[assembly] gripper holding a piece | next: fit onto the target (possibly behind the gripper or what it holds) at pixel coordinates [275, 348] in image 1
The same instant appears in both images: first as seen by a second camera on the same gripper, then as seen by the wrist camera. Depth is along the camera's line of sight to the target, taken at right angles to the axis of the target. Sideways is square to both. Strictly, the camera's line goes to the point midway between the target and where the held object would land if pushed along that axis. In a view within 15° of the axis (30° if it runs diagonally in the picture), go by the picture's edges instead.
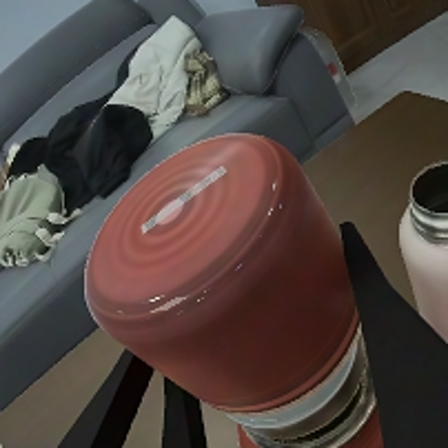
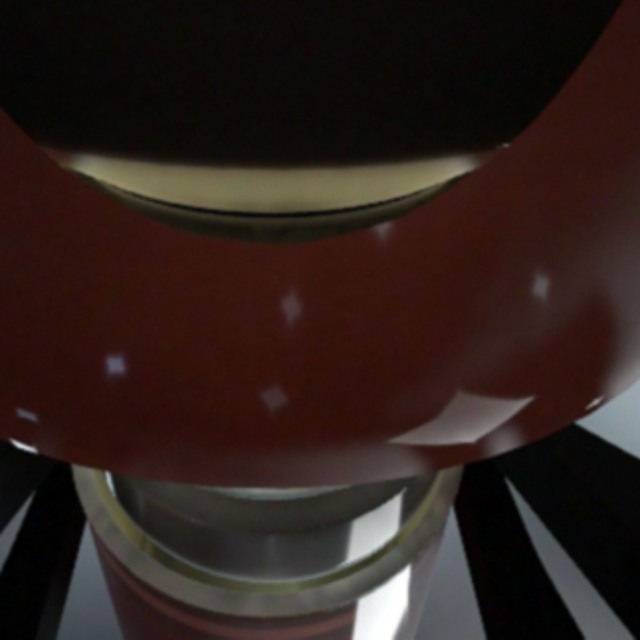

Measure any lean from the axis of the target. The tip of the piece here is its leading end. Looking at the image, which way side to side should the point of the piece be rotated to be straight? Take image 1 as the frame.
Left

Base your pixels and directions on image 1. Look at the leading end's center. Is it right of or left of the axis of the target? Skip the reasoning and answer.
right

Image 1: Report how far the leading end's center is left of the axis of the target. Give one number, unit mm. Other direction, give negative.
-3.4

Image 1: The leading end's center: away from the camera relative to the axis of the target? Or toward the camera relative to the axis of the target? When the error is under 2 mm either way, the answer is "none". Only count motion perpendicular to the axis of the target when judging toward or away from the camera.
away

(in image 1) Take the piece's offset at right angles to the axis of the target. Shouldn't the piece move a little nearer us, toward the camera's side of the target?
Yes

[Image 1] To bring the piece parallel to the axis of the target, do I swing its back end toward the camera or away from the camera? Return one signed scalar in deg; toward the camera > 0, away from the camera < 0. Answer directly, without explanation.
-3.1

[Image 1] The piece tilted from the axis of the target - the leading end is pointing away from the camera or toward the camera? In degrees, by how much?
away, 3.1 degrees
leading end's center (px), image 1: x=264, y=317
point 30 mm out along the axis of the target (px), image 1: x=228, y=291
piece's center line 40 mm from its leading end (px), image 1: x=191, y=235
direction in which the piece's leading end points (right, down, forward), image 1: [0.51, 0.53, 0.67]
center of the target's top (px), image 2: x=271, y=393
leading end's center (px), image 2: x=268, y=393
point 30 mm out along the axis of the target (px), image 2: x=269, y=500
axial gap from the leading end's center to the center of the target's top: 8.5 mm
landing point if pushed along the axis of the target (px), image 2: x=269, y=359
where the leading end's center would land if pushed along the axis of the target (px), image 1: x=276, y=331

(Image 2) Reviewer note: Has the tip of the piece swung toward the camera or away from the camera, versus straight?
The tip has swung 3.9° away from the camera.

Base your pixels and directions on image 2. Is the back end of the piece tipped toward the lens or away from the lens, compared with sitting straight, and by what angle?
Toward the lens, 3.9°
